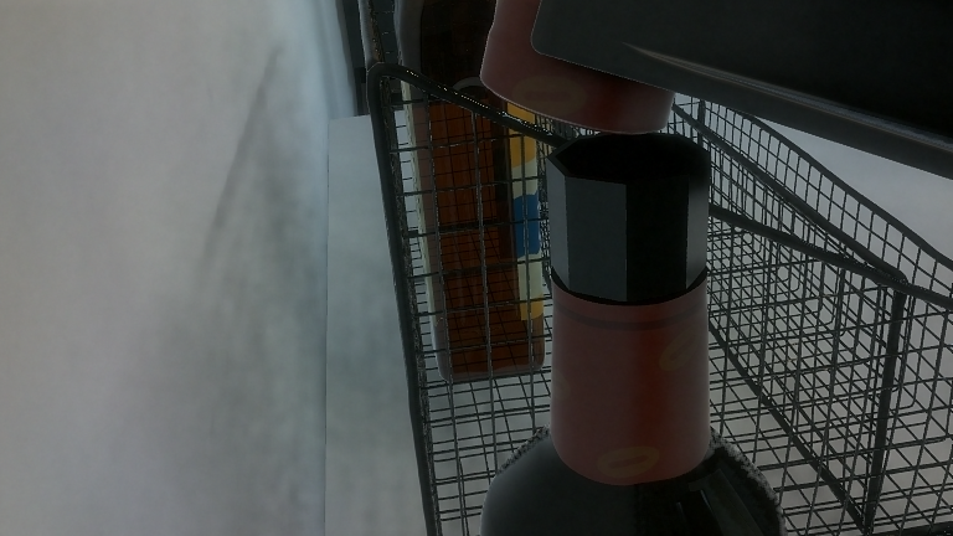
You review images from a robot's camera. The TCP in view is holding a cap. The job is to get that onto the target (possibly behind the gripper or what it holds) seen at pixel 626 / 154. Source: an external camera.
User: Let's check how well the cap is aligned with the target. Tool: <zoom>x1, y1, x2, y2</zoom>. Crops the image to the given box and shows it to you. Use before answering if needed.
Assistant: <zoom>240, 0, 740, 500</zoom>
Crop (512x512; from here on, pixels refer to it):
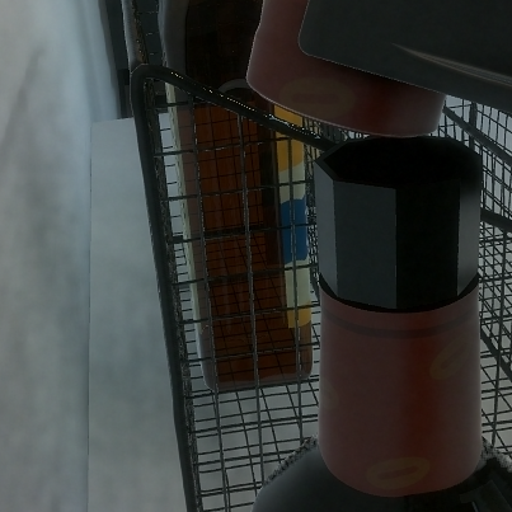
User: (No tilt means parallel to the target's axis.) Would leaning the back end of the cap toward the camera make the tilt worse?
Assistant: No
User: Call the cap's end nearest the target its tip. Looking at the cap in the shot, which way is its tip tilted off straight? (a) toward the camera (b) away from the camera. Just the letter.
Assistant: a
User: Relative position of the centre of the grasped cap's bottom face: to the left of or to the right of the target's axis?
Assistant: Left
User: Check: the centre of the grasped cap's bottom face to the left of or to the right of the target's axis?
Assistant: Left
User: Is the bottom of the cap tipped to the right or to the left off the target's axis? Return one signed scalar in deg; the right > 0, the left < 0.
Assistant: -18
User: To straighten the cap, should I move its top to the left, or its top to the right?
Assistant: Top to the left
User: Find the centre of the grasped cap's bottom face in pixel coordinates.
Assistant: (338, 109)
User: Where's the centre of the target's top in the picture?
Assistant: (396, 158)
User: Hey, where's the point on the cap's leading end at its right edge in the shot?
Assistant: (433, 134)
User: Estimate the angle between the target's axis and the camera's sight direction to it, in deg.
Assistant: 71
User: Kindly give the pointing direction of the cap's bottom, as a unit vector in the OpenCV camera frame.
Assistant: [-0.23, 0.88, 0.41]
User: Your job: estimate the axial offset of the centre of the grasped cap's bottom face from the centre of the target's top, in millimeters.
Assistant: 8.0
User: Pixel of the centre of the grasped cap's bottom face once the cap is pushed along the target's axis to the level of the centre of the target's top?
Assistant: (340, 156)
